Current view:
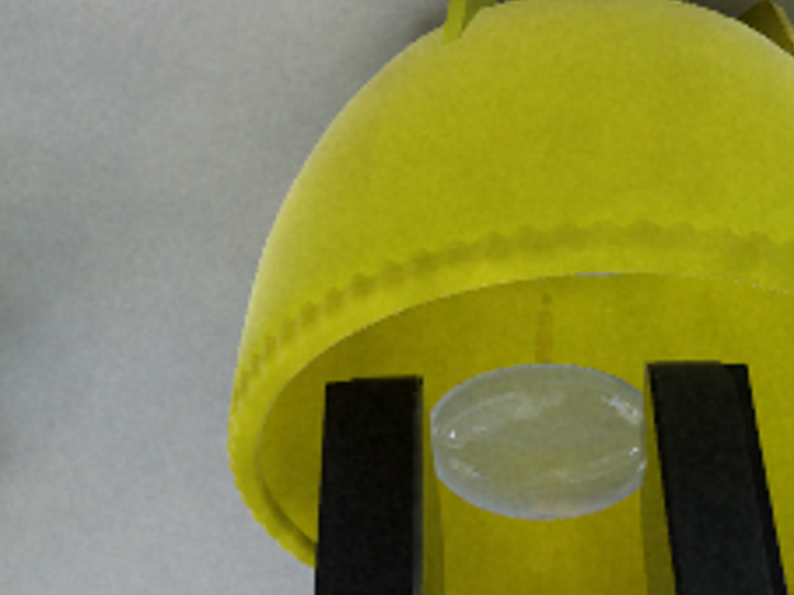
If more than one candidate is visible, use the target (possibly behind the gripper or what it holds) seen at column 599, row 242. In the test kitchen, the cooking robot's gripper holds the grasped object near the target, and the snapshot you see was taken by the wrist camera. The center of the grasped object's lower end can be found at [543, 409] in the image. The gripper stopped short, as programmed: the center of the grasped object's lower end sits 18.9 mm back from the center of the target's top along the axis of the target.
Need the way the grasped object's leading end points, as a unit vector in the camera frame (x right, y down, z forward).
[0.02, -0.78, 0.63]
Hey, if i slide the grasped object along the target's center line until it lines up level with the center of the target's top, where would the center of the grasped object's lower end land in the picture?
[535, 216]
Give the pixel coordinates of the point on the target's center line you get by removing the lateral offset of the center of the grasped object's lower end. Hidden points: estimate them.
[613, 434]
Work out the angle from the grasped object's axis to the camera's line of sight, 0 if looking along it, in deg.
65
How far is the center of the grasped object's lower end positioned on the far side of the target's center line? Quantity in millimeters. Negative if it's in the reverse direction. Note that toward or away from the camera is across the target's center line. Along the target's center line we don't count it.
-4.2
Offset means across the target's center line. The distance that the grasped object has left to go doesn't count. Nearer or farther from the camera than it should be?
nearer
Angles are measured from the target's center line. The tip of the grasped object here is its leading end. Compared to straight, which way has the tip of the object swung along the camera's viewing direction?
Toward the camera
